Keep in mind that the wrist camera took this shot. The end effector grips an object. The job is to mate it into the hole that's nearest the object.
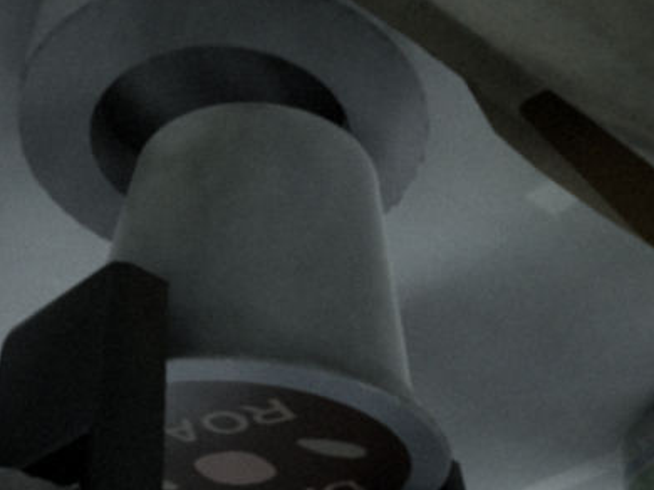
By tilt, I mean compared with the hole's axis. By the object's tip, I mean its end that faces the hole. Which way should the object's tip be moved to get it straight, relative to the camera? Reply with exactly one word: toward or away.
away
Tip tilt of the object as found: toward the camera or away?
As found, the tip is tilted 3° toward the camera.
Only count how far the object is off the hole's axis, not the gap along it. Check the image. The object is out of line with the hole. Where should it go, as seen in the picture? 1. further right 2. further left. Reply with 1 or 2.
2
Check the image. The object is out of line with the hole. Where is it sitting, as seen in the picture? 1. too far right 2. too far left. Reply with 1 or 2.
1
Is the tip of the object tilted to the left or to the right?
The tip is tilted to the right.
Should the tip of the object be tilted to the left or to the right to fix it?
The tip should be tilted to the left.
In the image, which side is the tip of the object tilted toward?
Right
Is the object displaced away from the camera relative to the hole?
Yes
